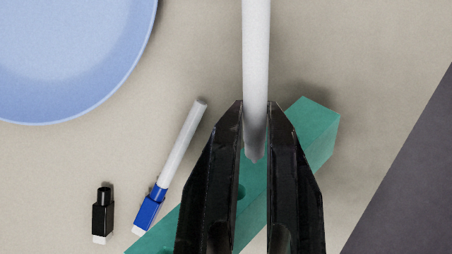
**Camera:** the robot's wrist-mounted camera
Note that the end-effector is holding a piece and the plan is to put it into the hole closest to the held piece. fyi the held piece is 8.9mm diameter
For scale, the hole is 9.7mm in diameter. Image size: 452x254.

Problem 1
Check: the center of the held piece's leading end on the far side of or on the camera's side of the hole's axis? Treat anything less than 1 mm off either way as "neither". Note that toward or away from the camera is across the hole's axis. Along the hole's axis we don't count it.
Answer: neither
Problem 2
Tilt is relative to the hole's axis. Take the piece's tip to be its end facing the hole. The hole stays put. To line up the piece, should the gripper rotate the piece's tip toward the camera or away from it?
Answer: Rotate the tip 3.0° away from the camera.
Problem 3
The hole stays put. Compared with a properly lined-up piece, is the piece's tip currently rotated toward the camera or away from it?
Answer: The tip is rotated 3.0° toward the camera.
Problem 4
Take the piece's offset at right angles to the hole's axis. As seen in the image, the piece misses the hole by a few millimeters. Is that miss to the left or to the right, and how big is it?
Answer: To the right, 8.5 mm
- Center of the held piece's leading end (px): [254, 162]
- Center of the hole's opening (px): [235, 191]
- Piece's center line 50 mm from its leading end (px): [255, 60]
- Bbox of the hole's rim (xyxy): [224, 183, 246, 200]
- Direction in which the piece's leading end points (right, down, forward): [0.04, 0.74, 0.67]
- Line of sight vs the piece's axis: 42.6°
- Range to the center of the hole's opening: 18.8 cm
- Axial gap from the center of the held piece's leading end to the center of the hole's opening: 20.6 mm
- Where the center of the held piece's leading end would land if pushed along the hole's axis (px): [254, 191]
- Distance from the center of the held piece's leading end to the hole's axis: 8.5 mm
